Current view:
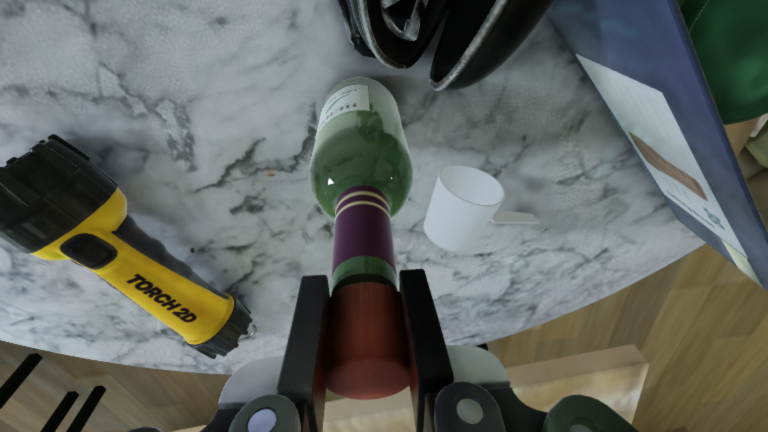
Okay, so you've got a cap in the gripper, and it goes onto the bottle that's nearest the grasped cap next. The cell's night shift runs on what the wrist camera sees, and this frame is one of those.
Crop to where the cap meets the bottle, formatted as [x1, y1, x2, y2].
[270, 240, 430, 400]
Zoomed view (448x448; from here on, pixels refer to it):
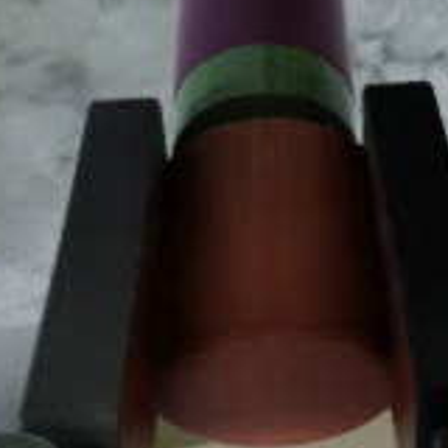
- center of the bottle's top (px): (265, 160)
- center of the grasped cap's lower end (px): (269, 190)
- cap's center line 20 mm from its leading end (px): (276, 373)
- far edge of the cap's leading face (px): (271, 254)
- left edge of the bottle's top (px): (170, 164)
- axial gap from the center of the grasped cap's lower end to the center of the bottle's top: 4 mm
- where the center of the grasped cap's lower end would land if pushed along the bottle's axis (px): (268, 159)
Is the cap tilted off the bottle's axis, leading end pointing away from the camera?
no
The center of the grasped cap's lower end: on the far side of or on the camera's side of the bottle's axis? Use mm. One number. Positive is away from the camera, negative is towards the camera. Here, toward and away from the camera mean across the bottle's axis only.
0
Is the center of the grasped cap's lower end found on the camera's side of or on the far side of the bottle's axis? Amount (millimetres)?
0 mm
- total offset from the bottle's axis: 0 mm
